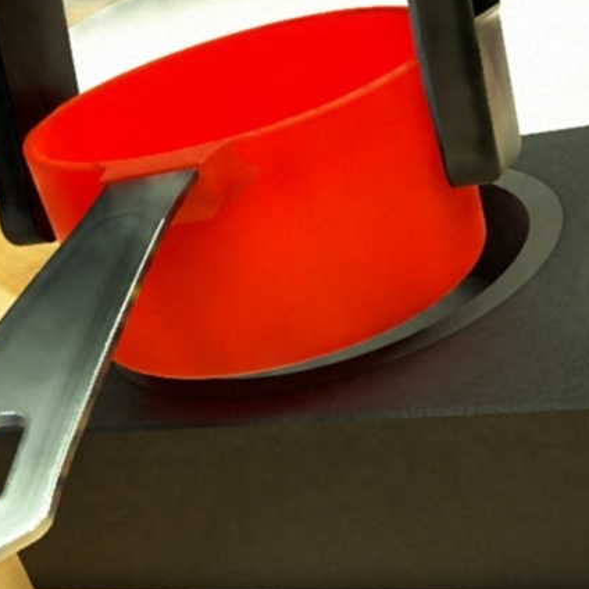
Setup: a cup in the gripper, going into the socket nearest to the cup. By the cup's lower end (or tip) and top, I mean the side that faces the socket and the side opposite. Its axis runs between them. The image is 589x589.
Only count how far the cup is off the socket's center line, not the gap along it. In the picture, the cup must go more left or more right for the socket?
More right

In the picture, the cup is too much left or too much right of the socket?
Too much left

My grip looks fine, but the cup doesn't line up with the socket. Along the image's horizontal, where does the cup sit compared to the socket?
To the left of it.

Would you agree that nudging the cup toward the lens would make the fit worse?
Yes

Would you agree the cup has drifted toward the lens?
Yes

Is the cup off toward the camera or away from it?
toward

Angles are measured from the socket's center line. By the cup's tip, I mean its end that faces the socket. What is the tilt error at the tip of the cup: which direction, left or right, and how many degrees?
Left, 2°

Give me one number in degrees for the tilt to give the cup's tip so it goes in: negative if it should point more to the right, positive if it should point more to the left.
-2°

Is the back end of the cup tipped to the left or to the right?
right

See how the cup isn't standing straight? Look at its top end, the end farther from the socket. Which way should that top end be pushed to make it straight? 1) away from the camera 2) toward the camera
2

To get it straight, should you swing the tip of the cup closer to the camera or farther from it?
farther

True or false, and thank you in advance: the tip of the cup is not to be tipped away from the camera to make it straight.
False
